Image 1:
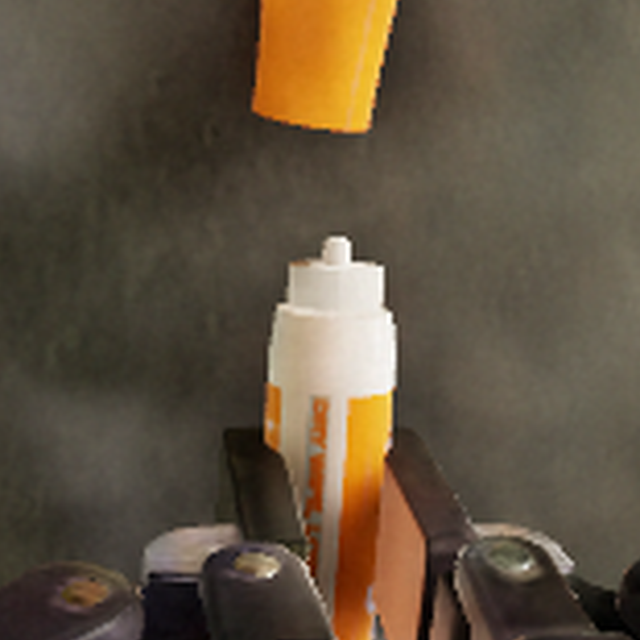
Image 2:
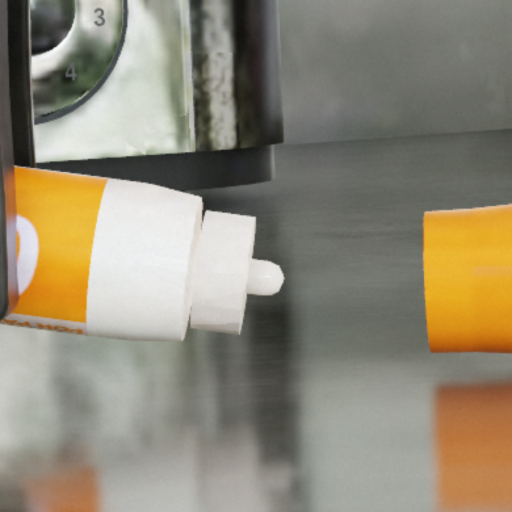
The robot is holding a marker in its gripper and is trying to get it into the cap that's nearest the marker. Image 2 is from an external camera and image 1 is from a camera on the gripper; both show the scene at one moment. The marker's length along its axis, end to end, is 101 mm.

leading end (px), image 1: (338, 236)
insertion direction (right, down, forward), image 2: [0.99, -0.05, -0.16]
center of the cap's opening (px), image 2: (428, 281)
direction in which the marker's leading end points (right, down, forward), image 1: [0.04, -0.99, -0.15]
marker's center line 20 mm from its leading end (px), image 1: (330, 383)
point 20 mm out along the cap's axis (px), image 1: (287, 263)
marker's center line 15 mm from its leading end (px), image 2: (145, 262)
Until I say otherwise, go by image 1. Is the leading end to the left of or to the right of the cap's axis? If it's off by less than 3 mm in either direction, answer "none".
right
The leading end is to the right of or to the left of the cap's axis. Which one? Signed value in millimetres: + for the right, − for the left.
6
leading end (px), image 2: (283, 280)
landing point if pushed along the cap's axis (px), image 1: (357, 126)
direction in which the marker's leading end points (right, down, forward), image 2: [0.99, 0.13, -0.06]
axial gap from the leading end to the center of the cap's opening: 15 mm
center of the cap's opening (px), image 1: (310, 118)
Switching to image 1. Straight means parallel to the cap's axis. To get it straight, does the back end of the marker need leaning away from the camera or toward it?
Away from the camera
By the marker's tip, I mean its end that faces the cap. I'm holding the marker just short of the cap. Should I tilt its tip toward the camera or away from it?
Toward the camera.
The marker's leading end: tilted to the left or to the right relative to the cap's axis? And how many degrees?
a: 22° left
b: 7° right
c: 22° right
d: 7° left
d
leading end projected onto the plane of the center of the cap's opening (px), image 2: (424, 275)
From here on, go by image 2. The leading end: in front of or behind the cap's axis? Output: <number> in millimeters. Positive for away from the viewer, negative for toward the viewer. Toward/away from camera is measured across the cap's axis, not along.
-6
